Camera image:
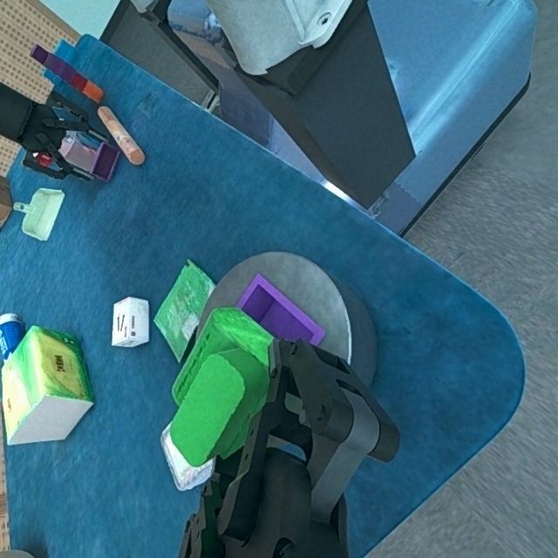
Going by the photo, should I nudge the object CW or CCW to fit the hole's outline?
Nudge it 2° CW.
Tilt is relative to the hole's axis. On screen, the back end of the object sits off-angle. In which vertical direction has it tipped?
Down
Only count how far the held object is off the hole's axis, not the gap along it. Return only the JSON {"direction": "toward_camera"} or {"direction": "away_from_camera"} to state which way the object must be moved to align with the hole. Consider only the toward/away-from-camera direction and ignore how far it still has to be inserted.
{"direction": "away_from_camera"}
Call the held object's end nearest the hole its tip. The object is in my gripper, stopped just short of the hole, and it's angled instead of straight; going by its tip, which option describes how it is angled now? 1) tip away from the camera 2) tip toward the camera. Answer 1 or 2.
1
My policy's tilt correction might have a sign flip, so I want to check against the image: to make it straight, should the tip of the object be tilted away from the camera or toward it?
The tip should be tilted toward the camera.
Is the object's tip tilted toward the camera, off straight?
No.
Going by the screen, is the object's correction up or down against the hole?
The correction is up on the screen.
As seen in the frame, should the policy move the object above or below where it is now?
Above
